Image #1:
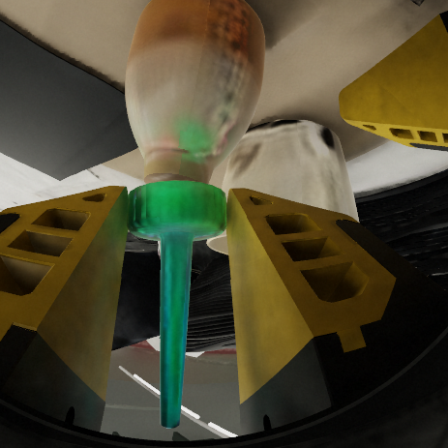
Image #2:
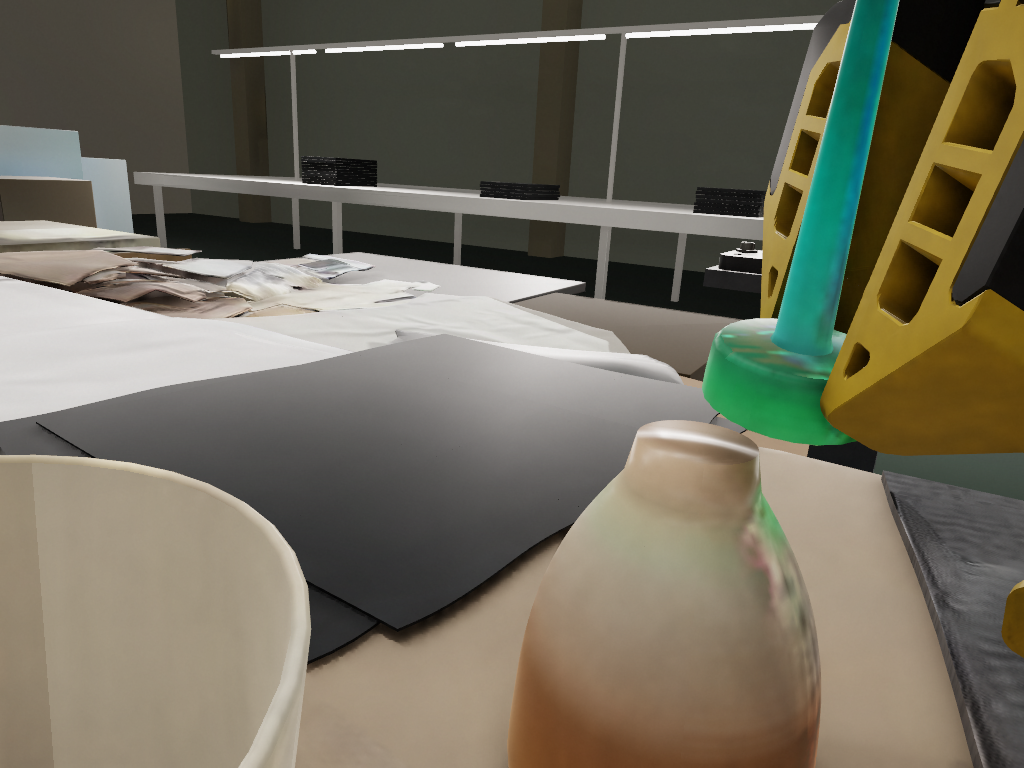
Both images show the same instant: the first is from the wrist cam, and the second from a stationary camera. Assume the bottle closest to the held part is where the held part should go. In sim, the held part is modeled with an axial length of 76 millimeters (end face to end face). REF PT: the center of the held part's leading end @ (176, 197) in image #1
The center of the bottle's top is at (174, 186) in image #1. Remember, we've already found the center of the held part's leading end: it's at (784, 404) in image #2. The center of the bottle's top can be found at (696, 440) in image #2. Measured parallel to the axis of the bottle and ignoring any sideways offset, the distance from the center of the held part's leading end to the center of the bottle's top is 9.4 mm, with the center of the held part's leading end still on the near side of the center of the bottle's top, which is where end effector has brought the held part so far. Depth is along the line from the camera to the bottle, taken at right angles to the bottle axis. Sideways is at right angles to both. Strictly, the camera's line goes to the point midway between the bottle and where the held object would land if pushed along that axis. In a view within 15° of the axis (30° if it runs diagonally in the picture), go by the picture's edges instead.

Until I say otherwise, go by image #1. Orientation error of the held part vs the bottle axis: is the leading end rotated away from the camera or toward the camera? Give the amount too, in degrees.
Away, 1°

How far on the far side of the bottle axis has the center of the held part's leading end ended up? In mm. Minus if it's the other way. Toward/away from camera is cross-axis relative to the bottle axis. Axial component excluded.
-15.5

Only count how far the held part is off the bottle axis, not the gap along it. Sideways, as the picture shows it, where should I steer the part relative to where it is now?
Further left

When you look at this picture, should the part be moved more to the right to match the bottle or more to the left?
left

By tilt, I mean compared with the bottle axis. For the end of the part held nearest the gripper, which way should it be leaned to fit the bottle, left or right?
left
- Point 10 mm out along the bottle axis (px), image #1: (170, 210)
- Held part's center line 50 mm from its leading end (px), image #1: (177, 351)
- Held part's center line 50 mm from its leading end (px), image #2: (857, 133)
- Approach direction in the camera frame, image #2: [-0.05, 0.96, 0.29]
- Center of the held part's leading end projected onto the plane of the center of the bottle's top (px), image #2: (776, 449)
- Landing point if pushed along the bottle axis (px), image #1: (181, 171)

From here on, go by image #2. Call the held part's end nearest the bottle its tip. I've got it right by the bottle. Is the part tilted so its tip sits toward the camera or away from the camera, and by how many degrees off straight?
Tip away from the camera, 9°

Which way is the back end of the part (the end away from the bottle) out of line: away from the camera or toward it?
Toward it
